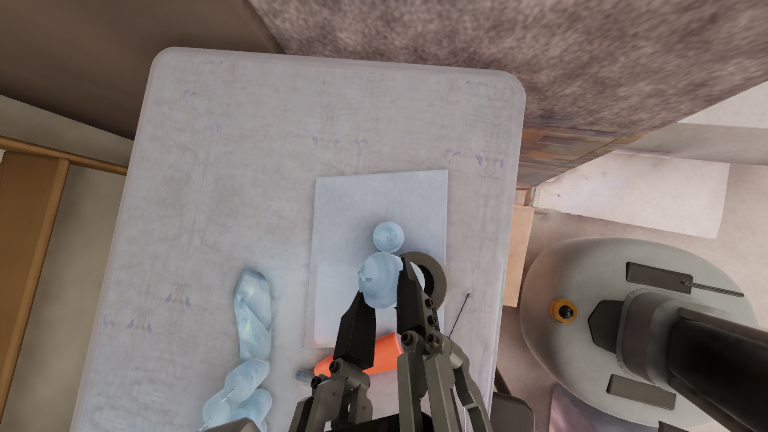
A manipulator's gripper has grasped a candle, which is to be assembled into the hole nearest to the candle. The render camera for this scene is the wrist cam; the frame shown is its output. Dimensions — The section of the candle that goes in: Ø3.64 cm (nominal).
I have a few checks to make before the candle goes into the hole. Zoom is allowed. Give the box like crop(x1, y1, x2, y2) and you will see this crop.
crop(310, 210, 450, 350)
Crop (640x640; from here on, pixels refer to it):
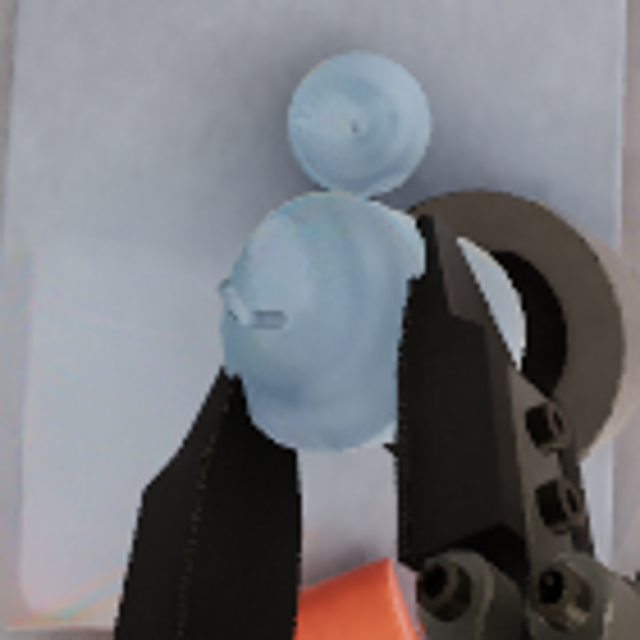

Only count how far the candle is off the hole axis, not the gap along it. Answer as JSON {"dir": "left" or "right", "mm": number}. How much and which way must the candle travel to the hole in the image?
{"dir": "left", "mm": 2.7}

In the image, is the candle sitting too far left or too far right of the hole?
Right

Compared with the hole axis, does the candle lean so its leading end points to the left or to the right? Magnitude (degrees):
Right, 11°

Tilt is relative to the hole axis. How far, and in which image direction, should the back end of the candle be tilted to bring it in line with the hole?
11° to the right

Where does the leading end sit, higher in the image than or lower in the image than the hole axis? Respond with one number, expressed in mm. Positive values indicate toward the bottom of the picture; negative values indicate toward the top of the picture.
-1.0

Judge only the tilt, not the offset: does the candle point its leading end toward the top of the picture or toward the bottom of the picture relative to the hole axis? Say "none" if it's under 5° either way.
none

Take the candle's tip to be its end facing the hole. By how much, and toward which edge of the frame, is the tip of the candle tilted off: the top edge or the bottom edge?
3° toward the bottom edge
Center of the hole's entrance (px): (475, 336)
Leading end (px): (442, 331)
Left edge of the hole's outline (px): (388, 335)
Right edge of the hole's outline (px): (568, 336)
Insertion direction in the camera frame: [0.38, 0.26, 0.89]
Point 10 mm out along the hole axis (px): (462, 336)

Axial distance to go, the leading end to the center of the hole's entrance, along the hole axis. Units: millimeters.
Unclear at this size: about 22 to 46 mm. A closer look would settle it.
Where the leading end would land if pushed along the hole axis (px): (487, 330)
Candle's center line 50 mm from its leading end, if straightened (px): (336, 331)
